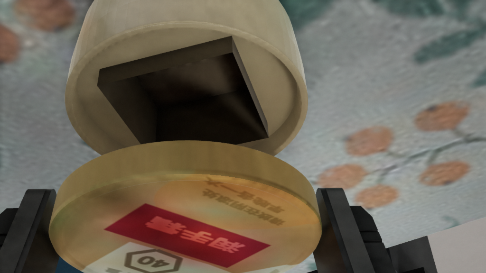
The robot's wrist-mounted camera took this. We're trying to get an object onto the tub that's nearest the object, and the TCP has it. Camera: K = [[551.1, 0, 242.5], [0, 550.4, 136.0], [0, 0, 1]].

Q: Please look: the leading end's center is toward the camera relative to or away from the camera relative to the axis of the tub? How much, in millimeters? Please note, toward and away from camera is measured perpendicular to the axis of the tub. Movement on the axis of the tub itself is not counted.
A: 19.8 mm away

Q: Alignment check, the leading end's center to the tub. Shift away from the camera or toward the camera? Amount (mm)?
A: 19.8 mm toward

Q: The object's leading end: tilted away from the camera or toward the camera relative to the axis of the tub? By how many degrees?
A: 2° toward
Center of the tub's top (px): [188, 114]
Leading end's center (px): [188, 213]
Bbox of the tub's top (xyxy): [66, 23, 308, 179]
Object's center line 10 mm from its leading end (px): [188, 245]
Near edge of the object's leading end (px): [190, 139]
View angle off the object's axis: 62°
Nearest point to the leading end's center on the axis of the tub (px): [187, 175]
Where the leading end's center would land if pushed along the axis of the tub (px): [189, 155]
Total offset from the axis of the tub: 19.8 mm
